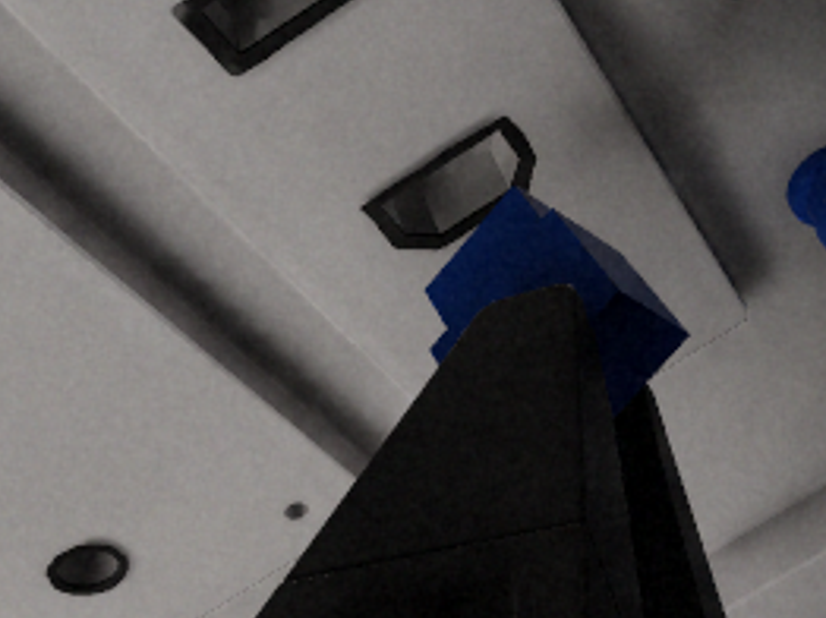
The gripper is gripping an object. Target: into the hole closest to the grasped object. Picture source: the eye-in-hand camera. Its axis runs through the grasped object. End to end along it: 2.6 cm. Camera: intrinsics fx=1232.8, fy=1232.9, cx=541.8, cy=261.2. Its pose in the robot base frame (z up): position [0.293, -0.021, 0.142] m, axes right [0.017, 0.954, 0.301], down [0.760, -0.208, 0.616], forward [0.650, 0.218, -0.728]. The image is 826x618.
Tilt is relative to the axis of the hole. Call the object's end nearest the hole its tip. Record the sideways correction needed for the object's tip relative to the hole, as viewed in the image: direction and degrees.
Right, 7°
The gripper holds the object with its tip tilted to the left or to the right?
The tip is tilted to the left.
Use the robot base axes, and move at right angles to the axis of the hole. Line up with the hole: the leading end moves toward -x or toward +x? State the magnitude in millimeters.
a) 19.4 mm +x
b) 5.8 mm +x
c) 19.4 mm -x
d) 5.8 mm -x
b
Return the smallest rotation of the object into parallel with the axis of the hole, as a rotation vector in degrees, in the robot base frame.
[7, 3, 0]
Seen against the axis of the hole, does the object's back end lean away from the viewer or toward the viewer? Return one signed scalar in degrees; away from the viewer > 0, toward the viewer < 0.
-1
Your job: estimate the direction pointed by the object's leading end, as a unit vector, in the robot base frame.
[0.05, -0.12, -0.99]
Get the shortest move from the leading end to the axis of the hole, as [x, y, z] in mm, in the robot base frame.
[5.8, 0.7, 0.0]
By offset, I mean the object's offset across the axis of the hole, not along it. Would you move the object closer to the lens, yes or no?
No
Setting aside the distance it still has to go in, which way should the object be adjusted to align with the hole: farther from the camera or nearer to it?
Farther
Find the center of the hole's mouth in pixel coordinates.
(457, 192)
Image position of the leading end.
(492, 251)
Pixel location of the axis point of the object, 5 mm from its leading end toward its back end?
(508, 275)
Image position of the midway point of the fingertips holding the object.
(554, 336)
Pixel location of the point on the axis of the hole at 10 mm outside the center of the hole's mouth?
(477, 238)
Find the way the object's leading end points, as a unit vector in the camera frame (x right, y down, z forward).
[-0.41, -0.55, 0.73]
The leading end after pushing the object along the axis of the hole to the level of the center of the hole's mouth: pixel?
(450, 157)
